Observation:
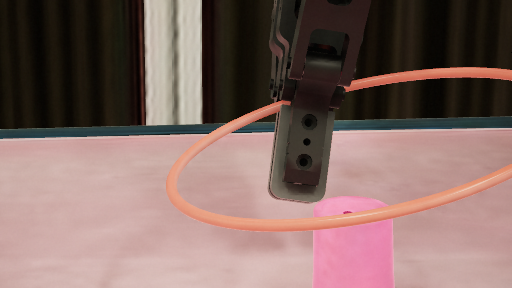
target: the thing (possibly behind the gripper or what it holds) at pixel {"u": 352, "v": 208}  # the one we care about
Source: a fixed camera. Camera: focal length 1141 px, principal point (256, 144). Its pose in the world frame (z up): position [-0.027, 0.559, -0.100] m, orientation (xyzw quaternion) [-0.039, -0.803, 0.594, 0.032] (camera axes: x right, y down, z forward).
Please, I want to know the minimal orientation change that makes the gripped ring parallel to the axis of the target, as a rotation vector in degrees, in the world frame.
[0, -13, 0]
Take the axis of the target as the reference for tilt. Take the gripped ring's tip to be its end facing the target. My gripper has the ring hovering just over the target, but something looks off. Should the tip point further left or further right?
Further left.
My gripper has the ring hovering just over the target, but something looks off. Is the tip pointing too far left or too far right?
Too far right.
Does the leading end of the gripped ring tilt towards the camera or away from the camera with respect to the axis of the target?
Away
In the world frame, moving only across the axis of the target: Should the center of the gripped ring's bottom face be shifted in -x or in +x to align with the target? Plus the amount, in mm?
5.8 mm +x
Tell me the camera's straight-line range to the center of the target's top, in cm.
40.3 cm
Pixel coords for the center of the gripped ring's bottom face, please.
(366, 144)
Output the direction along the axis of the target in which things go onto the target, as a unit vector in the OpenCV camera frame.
[-0.01, 0.96, 0.29]
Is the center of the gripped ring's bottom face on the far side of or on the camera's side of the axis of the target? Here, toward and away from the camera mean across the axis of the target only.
Far side
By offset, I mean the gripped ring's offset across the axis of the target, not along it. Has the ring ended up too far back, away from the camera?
Yes
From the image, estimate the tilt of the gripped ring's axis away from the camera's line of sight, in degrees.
71
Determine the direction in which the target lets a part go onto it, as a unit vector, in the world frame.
[0.00, 0.00, -1.00]
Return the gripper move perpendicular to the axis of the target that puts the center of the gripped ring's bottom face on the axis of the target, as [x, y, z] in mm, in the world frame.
[5.8, 8.8, 0.0]
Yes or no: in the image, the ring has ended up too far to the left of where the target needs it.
No
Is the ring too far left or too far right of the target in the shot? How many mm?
Right, 3.9 mm
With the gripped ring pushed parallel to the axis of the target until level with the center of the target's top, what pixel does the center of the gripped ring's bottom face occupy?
(364, 199)
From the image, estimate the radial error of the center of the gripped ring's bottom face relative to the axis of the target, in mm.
10.5
